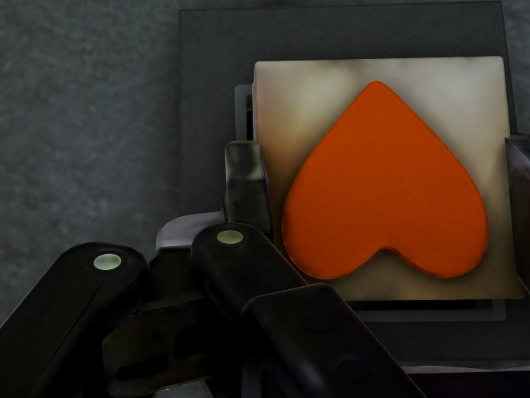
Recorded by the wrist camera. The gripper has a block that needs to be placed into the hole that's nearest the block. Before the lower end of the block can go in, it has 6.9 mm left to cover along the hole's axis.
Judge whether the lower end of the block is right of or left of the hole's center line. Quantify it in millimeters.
Right, 0.1 mm

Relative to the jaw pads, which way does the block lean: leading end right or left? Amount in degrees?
0°

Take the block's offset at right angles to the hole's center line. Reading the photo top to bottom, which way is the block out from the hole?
Toward the top

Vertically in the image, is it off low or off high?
High

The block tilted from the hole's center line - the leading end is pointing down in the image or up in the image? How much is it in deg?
Up, 4°
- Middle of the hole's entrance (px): (364, 197)
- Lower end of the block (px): (369, 188)
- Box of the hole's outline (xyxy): [245, 89, 493, 311]
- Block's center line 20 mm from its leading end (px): (387, 173)
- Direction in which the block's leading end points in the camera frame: [0.04, 0.21, 0.98]
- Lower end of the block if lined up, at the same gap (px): (369, 191)
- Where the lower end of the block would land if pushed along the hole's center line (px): (364, 194)
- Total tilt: 4°
